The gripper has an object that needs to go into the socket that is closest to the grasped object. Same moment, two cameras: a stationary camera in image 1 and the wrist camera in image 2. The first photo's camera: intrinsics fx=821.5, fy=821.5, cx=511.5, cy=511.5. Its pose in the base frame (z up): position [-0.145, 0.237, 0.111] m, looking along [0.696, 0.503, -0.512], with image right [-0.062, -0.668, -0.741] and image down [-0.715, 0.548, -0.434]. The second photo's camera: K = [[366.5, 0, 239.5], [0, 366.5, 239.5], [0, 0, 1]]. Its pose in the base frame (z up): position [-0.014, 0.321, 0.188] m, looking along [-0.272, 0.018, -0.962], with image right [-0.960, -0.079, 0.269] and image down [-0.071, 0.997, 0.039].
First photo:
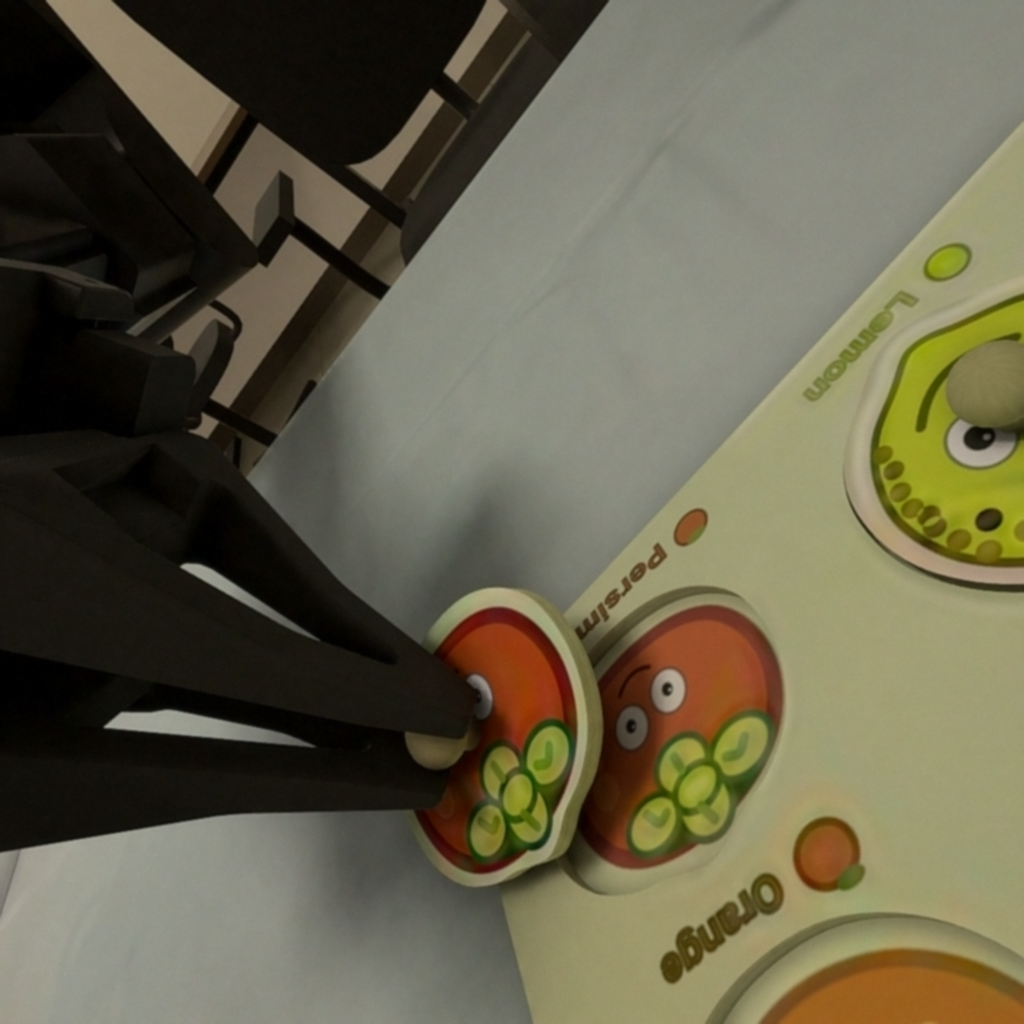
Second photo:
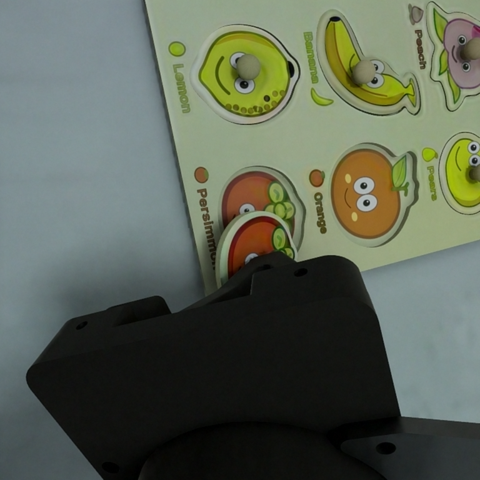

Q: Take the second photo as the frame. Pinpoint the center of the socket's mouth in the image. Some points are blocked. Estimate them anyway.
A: (262,218)
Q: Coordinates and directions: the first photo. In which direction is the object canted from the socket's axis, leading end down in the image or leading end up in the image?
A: up
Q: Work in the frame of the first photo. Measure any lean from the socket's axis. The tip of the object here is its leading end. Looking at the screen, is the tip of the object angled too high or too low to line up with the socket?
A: Too high
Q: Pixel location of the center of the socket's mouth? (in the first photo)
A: (646,730)
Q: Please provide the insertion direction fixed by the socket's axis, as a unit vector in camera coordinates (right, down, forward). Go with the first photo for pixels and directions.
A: [0.74, 0.43, 0.51]
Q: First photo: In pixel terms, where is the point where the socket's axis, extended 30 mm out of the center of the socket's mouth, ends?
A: (515,670)
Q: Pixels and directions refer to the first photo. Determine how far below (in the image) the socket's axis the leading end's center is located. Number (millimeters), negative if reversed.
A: +11
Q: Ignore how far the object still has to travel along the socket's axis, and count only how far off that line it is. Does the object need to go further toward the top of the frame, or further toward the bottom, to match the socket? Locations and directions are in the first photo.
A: Further toward the top
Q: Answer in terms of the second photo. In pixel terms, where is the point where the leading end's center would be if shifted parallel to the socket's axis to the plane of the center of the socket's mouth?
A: (248,262)
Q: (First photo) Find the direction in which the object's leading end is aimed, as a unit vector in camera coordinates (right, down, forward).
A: [0.71, 0.10, 0.69]
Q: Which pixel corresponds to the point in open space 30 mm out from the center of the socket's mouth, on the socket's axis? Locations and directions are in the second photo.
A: (284,217)
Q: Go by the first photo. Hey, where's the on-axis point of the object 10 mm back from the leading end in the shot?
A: (452,738)
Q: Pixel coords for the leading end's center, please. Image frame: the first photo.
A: (494,733)
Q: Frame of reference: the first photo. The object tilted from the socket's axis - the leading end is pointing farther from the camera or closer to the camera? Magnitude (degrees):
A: 11° farther
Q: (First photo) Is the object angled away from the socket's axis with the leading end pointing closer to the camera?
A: no
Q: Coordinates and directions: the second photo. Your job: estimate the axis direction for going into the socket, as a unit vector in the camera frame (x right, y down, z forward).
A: [-0.27, -0.04, 0.96]
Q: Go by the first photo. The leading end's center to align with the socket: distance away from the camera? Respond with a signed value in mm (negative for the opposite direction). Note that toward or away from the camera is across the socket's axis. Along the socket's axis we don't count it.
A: -21
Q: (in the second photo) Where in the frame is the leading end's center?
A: (256,265)
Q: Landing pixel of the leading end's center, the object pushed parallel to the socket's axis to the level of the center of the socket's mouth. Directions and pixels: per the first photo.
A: (548,754)
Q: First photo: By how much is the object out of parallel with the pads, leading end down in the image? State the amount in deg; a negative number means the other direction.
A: 0
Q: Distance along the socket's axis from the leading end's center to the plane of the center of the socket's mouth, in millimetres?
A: 13 mm
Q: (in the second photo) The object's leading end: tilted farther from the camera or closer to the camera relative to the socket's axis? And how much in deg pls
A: 21° closer
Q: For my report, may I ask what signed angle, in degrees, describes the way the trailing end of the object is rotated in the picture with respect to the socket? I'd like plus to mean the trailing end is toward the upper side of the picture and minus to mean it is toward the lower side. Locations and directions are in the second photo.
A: -3°
